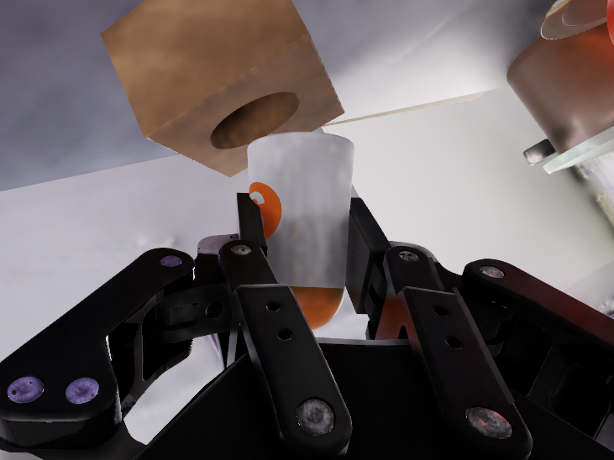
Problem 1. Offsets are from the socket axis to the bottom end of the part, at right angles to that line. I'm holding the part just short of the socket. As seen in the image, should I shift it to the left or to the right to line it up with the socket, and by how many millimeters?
To the left, 10 mm
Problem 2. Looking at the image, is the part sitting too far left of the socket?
No
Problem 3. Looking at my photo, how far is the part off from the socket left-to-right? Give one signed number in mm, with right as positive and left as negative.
+10 mm
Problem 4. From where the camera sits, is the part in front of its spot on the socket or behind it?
in front
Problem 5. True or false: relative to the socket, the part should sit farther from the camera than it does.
True
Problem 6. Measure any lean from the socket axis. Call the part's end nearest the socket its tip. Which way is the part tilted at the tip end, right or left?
Right
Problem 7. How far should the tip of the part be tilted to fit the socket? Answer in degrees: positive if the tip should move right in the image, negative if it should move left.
-26.2°
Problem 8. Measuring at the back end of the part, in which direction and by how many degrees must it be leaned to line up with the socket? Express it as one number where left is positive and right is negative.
-26.2°
